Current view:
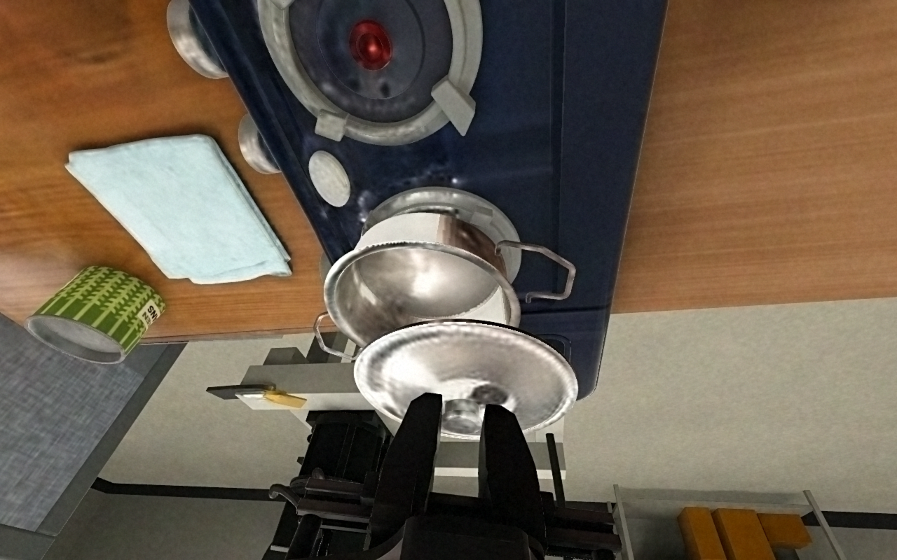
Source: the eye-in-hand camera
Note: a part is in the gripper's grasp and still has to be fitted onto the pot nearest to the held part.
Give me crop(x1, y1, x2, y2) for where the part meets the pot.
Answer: crop(210, 130, 640, 560)
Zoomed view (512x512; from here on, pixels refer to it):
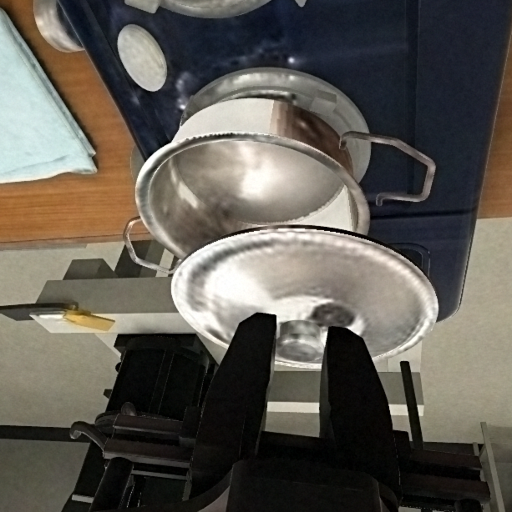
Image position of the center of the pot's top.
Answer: (250, 222)
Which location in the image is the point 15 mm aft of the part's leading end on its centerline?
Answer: (300, 347)
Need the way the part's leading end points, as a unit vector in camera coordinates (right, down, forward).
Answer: [0.09, -0.70, 0.71]
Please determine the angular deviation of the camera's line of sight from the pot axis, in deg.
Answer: 52°
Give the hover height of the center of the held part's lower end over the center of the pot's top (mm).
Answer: 29.4 mm
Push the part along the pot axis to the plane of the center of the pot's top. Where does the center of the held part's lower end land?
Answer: (306, 241)
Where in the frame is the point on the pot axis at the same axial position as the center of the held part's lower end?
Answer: (239, 288)
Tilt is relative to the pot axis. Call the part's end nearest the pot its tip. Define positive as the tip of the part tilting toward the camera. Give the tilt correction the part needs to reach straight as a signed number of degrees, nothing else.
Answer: 2
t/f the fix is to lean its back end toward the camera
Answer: false
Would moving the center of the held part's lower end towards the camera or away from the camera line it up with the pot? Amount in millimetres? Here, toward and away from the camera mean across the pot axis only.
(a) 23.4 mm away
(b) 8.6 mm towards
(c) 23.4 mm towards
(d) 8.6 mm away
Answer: b
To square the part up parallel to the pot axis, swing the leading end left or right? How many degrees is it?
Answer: left, 1°
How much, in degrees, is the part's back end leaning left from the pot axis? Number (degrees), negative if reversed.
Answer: 1
